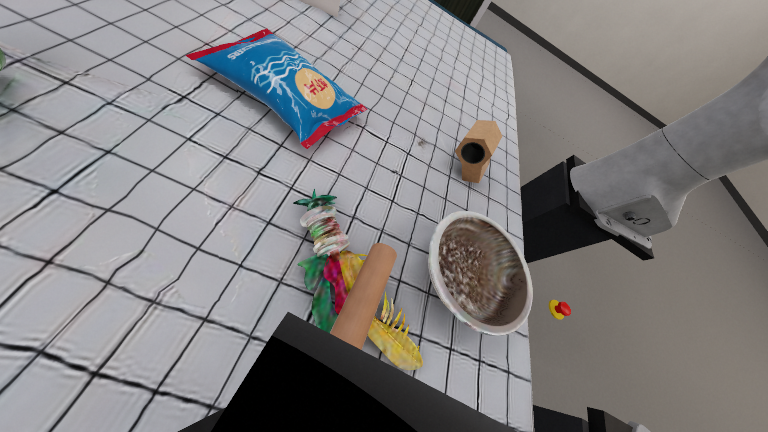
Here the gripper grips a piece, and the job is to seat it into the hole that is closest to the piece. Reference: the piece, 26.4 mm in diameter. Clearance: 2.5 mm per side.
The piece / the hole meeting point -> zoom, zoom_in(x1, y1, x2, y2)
zoom_in(280, 60, 590, 370)
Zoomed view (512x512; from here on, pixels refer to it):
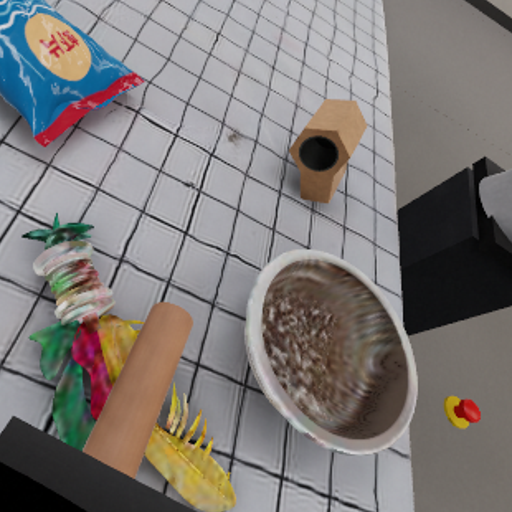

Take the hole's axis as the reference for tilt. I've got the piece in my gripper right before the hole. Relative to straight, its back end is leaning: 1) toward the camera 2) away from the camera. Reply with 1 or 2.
1

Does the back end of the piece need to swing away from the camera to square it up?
Yes

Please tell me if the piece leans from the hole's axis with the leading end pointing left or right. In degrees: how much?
left, 11°

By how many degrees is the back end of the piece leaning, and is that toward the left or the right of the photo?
11°, toward the right.
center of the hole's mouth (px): (318, 154)
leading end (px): (172, 315)
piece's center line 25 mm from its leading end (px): (156, 352)
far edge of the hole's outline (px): (308, 166)
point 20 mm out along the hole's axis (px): (310, 165)
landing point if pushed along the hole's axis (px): (296, 143)
